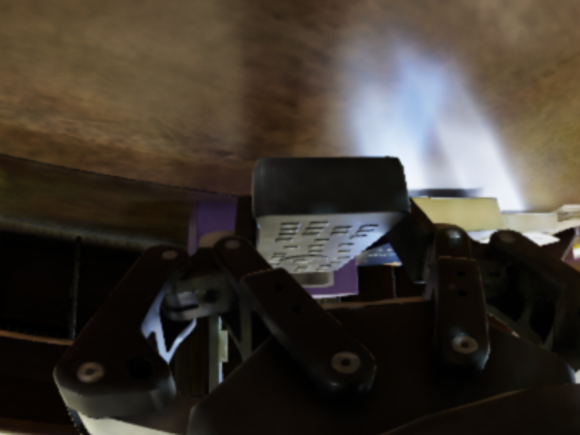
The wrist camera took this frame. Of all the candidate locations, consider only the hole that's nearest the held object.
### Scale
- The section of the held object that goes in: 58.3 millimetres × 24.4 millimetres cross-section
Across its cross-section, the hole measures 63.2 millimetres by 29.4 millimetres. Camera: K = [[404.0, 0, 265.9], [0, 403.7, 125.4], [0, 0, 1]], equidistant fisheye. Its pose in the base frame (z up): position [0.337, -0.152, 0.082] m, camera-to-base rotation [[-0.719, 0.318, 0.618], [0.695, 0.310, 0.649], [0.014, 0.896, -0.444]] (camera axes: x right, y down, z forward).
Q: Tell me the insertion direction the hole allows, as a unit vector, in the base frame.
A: [0.87, 0.49, 0.00]

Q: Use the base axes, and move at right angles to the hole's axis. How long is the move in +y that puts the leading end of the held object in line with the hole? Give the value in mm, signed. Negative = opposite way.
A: 11

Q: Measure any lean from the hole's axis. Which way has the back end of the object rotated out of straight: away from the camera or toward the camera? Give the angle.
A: Toward the camera, 11°

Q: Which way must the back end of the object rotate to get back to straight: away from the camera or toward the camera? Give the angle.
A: Away from the camera, 11°

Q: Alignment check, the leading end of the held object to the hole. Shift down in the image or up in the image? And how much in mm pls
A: 6 mm down

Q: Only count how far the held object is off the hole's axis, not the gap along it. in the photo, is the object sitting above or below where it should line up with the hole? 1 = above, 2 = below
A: 1

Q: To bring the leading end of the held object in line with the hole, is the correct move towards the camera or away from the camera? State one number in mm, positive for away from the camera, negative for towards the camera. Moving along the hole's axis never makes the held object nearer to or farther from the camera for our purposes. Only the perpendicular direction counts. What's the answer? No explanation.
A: 11

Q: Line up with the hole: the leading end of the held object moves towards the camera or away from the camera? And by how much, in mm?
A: 11 mm away
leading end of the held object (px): [292, 256]
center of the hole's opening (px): [290, 266]
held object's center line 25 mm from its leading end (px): [296, 249]
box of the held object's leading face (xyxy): [250, 239, 333, 274]
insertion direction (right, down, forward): [-0.28, 0.43, 0.86]

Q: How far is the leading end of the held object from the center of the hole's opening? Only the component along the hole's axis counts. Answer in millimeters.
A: Hard to tell at this size: about 20 to 53 mm. A closer look would help.
